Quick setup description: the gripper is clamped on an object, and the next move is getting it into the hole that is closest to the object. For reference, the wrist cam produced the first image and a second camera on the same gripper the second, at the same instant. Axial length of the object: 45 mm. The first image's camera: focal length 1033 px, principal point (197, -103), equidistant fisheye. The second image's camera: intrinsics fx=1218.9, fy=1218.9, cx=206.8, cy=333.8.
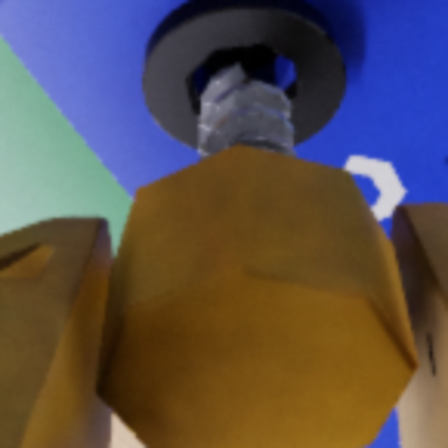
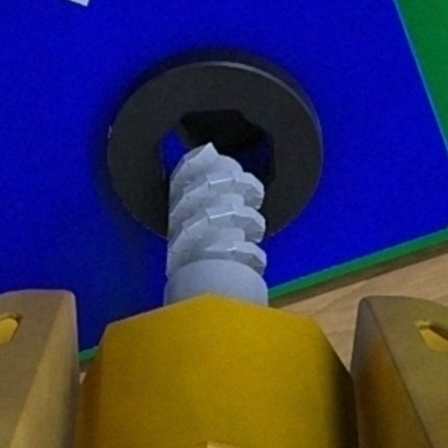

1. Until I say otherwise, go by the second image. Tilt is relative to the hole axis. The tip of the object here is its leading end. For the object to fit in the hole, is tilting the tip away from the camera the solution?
Yes
